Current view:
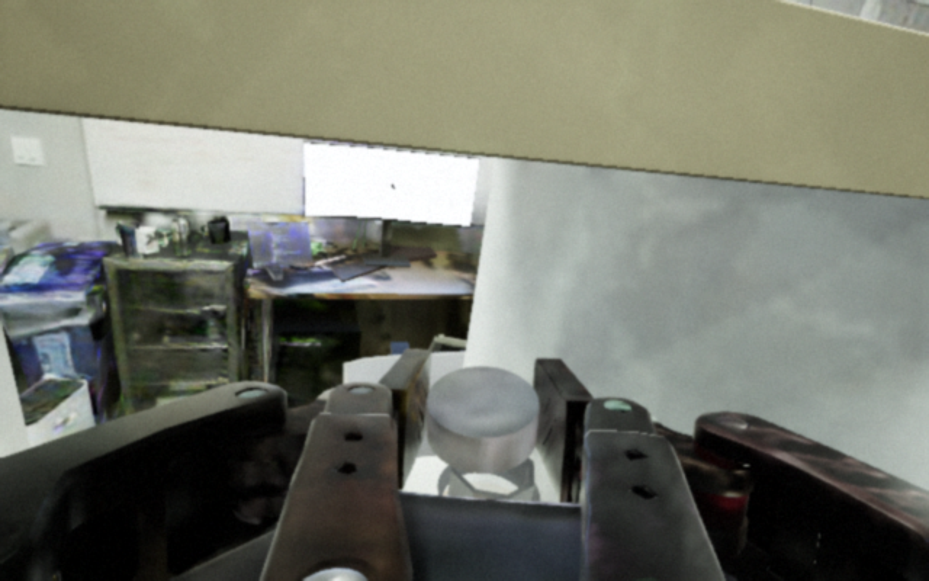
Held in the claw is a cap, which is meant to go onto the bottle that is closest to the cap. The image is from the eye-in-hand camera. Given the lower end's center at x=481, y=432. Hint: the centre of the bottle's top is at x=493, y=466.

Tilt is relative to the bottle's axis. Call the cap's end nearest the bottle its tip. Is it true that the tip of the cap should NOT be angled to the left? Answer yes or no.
no
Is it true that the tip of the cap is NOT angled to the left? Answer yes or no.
yes
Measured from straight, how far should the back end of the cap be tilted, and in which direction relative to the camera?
6°, away from the camera
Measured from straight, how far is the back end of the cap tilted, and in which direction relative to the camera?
6°, toward the camera
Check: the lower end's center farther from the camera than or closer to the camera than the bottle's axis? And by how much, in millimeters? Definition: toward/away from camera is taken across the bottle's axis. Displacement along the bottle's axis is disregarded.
2 mm farther
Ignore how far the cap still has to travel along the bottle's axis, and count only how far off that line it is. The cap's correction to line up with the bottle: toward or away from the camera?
Toward
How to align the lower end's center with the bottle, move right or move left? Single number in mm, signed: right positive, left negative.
4
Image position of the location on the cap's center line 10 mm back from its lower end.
x=482, y=401
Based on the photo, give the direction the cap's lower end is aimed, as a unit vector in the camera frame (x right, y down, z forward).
[-0.01, 0.90, 0.44]
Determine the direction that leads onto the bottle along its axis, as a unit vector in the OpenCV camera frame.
[-0.13, 0.92, 0.37]
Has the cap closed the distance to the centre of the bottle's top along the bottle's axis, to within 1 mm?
no
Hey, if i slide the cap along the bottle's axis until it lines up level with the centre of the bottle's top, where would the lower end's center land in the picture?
x=477, y=457
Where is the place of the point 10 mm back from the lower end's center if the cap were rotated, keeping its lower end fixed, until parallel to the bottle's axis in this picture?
x=487, y=399
